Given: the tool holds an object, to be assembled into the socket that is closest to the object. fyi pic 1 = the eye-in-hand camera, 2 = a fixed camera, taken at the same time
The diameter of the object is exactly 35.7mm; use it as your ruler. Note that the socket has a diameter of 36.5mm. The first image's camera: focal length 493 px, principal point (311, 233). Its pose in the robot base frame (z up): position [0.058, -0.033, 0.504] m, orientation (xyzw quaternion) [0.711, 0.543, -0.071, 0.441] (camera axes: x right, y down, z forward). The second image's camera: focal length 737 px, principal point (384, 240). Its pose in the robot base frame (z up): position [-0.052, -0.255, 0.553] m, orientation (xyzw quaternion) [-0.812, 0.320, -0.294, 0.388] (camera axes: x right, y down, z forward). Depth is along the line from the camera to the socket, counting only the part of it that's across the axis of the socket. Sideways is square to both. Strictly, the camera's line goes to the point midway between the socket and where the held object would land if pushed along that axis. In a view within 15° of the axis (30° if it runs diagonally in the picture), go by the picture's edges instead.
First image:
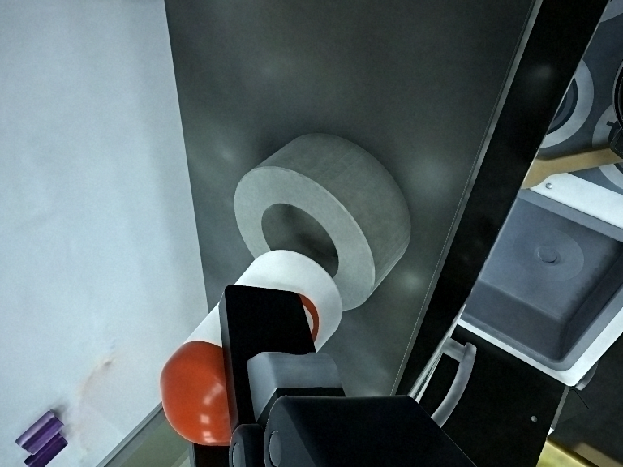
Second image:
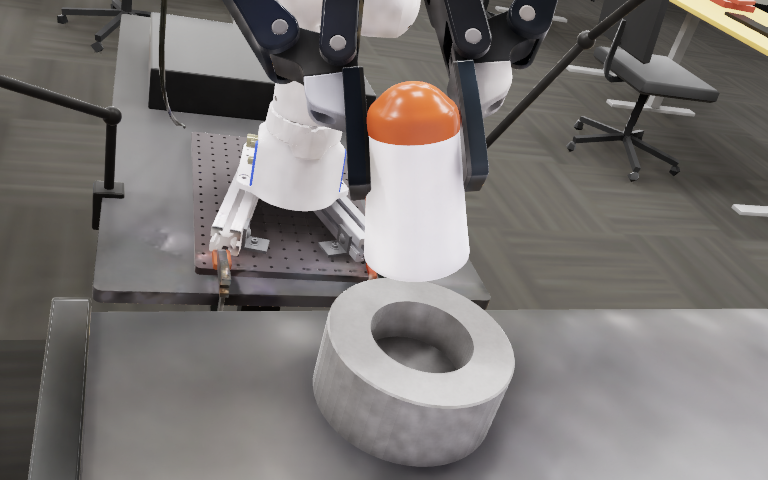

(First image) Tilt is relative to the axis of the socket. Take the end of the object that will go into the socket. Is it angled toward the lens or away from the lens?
Away from the lens
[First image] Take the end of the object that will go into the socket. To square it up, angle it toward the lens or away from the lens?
Toward the lens
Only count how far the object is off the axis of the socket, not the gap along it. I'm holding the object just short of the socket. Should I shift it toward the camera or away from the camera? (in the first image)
I should shift it away from the camera.
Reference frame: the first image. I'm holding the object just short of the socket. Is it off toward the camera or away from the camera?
It's off toward the camera.
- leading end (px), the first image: (295, 294)
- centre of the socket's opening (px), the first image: (298, 244)
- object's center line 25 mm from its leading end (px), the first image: (257, 339)
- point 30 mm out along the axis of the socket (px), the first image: (246, 293)
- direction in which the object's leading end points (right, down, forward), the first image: [0.42, -0.43, 0.80]
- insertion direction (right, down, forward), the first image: [0.58, -0.55, 0.60]
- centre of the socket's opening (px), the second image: (422, 335)
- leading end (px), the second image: (416, 256)
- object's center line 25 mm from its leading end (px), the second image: (414, 189)
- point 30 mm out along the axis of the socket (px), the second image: (446, 265)
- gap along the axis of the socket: 22.3 mm
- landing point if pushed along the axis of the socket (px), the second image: (400, 307)
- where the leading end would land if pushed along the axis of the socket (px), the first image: (331, 256)
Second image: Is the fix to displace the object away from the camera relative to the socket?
No
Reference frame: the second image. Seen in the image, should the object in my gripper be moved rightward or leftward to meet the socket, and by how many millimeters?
Rightward, 10.2 mm
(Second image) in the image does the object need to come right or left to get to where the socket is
right
